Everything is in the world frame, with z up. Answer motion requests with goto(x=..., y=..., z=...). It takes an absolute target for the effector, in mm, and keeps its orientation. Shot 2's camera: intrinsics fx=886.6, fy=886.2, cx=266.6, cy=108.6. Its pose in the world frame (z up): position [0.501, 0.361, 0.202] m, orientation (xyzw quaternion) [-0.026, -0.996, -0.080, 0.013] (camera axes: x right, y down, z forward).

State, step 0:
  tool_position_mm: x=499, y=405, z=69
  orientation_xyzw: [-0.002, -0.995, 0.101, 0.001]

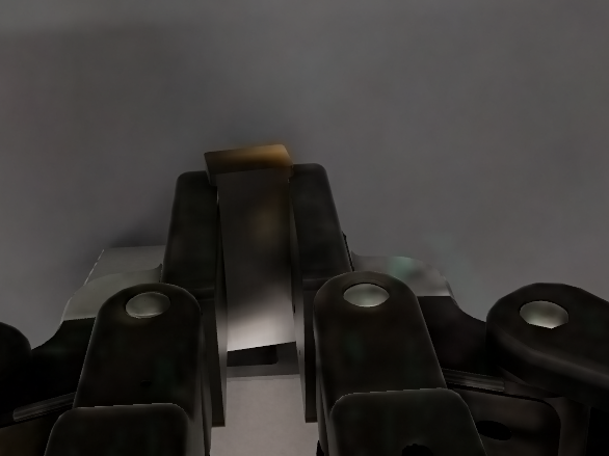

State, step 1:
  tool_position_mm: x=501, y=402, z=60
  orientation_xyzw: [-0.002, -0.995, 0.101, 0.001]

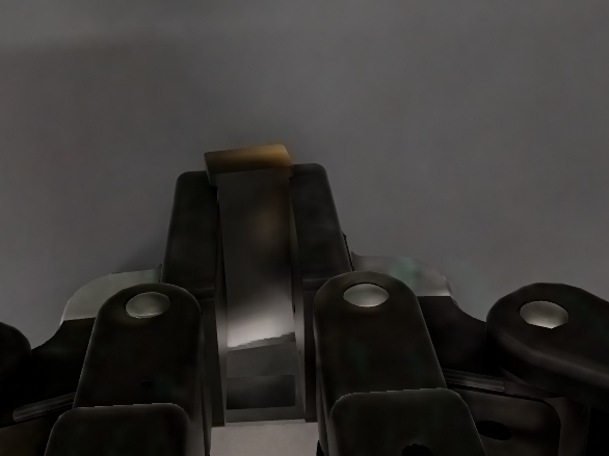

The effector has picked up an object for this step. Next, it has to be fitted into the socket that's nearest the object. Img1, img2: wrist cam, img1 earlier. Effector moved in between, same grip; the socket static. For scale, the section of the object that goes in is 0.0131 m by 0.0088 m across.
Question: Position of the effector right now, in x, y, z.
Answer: x=501, y=402, z=60
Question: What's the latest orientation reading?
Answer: [-0.002, -0.995, 0.101, 0.001]
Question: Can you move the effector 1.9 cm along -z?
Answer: goto(x=501, y=402, z=41)
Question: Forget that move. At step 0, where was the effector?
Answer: x=499, y=405, z=69
